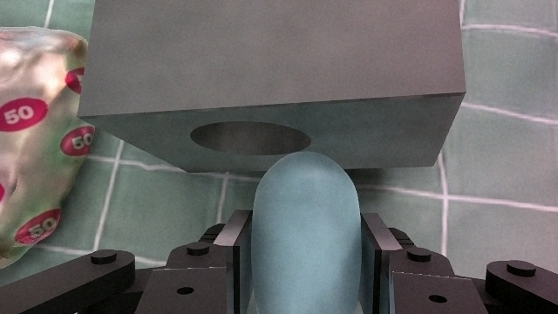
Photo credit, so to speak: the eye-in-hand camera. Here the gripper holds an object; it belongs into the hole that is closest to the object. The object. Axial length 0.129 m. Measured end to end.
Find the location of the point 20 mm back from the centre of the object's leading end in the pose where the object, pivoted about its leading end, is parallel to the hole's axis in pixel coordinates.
(305, 219)

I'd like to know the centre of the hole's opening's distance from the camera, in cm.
13.1 cm

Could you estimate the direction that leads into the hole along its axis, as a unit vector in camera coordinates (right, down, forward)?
[0.03, -0.97, 0.25]

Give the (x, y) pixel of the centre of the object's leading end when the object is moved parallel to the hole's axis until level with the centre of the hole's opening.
(306, 144)

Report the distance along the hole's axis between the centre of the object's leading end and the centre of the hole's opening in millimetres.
3 mm

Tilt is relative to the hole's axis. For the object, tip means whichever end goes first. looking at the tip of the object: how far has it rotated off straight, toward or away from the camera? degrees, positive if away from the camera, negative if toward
+6.8°

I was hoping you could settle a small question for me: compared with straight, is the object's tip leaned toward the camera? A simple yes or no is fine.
No

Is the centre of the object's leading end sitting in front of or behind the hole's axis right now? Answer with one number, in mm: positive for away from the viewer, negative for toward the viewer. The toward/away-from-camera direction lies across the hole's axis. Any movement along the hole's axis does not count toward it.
2

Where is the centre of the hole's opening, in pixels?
(251, 140)
